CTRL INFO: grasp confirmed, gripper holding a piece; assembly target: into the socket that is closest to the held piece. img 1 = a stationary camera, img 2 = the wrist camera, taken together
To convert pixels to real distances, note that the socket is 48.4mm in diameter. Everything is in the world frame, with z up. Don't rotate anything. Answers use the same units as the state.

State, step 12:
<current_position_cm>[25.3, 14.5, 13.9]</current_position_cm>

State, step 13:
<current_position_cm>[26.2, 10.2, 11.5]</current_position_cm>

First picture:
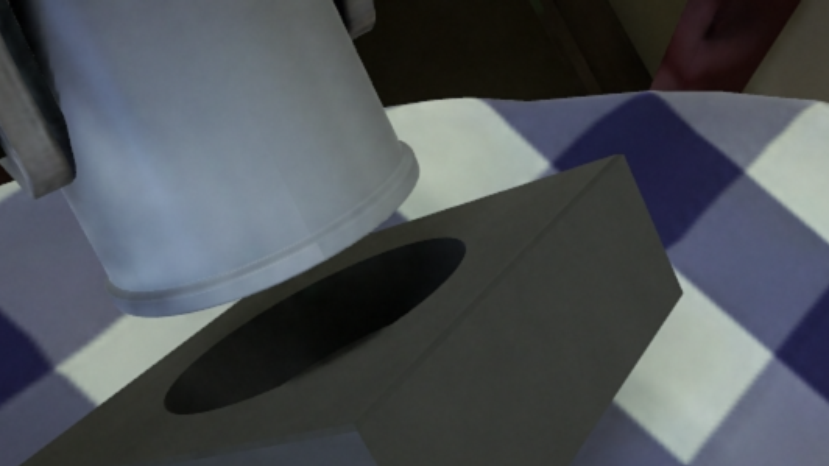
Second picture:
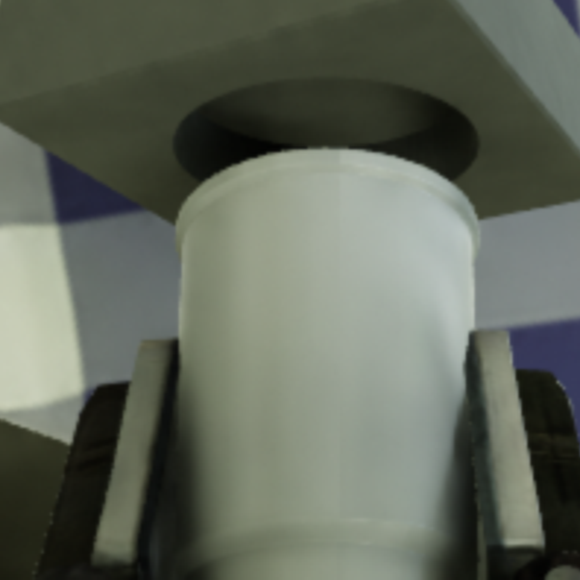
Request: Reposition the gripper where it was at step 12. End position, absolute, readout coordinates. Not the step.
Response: [25.3, 14.5, 13.9]
